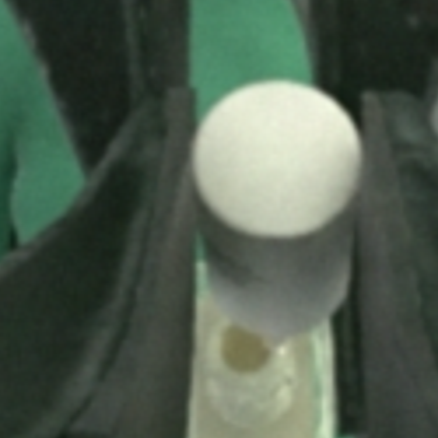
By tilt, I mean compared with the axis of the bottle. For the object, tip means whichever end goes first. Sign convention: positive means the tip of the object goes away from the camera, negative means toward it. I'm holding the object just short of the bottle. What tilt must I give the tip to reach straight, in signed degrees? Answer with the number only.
-4
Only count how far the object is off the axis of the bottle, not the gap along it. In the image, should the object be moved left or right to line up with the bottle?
Left
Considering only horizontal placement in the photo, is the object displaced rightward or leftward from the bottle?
It's displaced rightward.
